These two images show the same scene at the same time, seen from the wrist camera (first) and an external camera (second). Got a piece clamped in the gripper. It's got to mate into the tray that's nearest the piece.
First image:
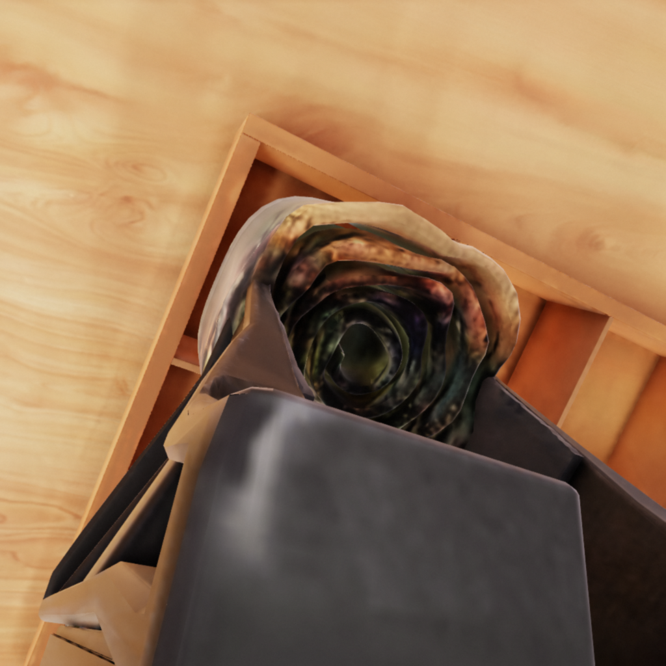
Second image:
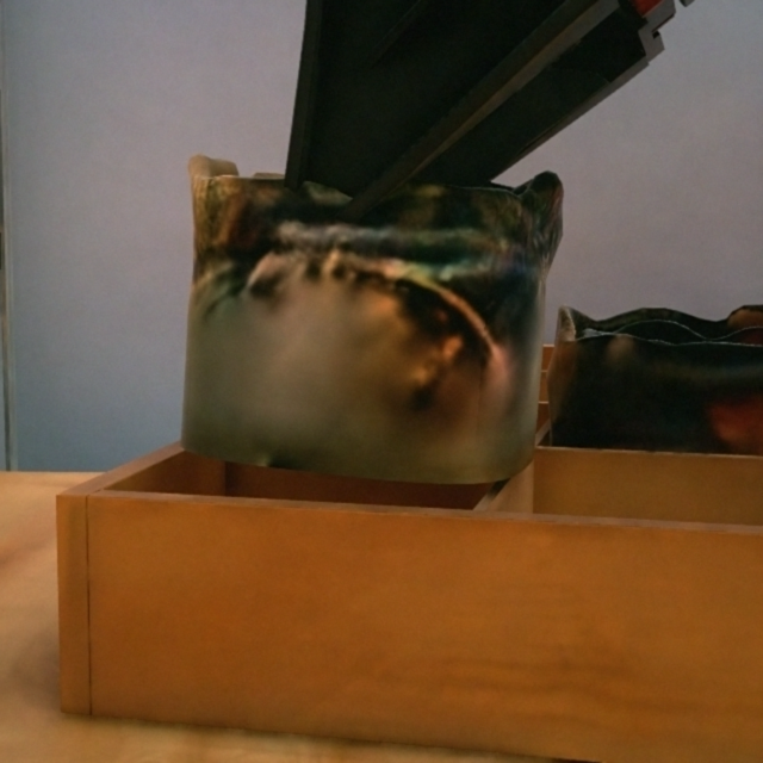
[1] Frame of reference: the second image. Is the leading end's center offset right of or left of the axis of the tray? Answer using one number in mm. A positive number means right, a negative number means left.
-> 8

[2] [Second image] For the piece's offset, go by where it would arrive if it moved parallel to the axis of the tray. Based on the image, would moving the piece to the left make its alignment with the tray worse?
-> No

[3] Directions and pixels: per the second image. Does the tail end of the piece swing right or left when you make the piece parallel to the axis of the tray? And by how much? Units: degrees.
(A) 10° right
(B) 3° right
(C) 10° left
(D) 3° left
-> D

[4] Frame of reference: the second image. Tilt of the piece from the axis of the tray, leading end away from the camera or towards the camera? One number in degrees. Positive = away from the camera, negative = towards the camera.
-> -1

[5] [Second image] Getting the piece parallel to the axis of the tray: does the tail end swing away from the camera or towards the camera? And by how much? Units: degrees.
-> towards, 1°
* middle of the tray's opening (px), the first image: [320, 295]
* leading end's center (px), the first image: [318, 318]
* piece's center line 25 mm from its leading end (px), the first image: [336, 337]
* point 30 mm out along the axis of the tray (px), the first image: [342, 309]
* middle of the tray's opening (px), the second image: [330, 467]
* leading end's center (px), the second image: [363, 450]
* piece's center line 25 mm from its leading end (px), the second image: [370, 344]
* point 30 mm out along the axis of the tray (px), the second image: [330, 341]
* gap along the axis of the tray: 4 mm
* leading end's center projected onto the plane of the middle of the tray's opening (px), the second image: [363, 468]
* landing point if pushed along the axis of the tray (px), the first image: [315, 316]
